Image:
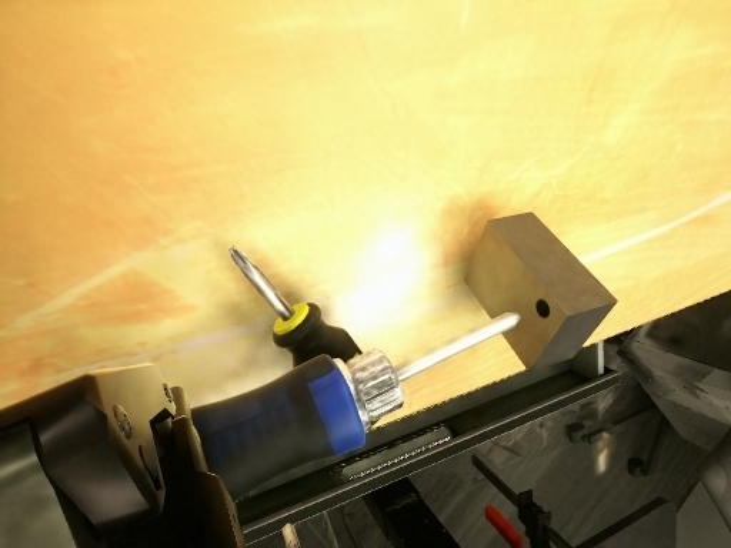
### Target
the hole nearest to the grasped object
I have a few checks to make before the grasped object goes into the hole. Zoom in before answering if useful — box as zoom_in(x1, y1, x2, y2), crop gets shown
zoom_in(450, 250, 600, 400)
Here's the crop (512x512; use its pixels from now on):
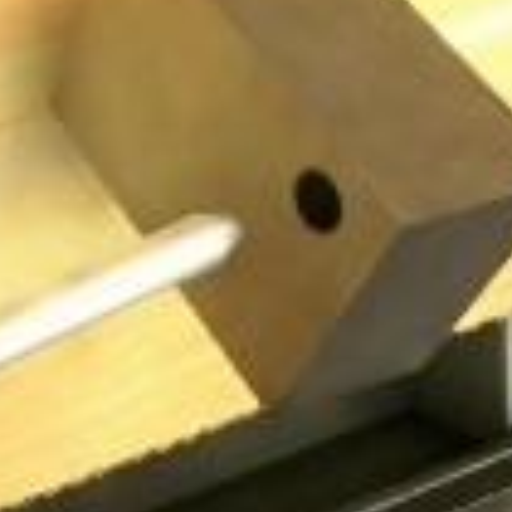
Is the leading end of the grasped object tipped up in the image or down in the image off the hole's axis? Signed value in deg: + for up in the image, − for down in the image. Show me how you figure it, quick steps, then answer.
Leading end at (233, 227)
30 mm back along its center line: (16, 326)
If it were straight, that would be at (18, 288)
The difference has a component of 35.9 px down in the image
At about 9.01 px/mm, that's 35.9 / 9.01 = 4.0 mm
Its tail end leans asin(4.0 / 30) = 8° that way, so its leading end points up in the image
=> 8
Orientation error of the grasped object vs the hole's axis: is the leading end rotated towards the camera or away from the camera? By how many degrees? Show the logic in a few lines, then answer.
If it were straight, the grasped object would be seen about 54° from end-on
It's seen about 62° from end-on
Its tail end leans 62 - 54 = 8° away from the camera, so its leading end points towards the camera
=> towards, 8°
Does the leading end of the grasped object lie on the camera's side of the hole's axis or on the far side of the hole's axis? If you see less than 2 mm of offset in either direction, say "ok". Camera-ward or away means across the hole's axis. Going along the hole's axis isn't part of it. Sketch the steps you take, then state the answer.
Leading end at (233, 227), hole at (317, 201)
Gap along the axis ≈ 10.0 mm
Pushed straight in, it lands at (300, 207)
Its miss has a component of 18.0 px away from the camera
Scale that way ≈ 5.55 px/mm
Offset = 18.0 / 5.55 = 3.2 mm
=> far side
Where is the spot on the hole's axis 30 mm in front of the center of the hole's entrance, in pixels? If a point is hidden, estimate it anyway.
(107, 261)
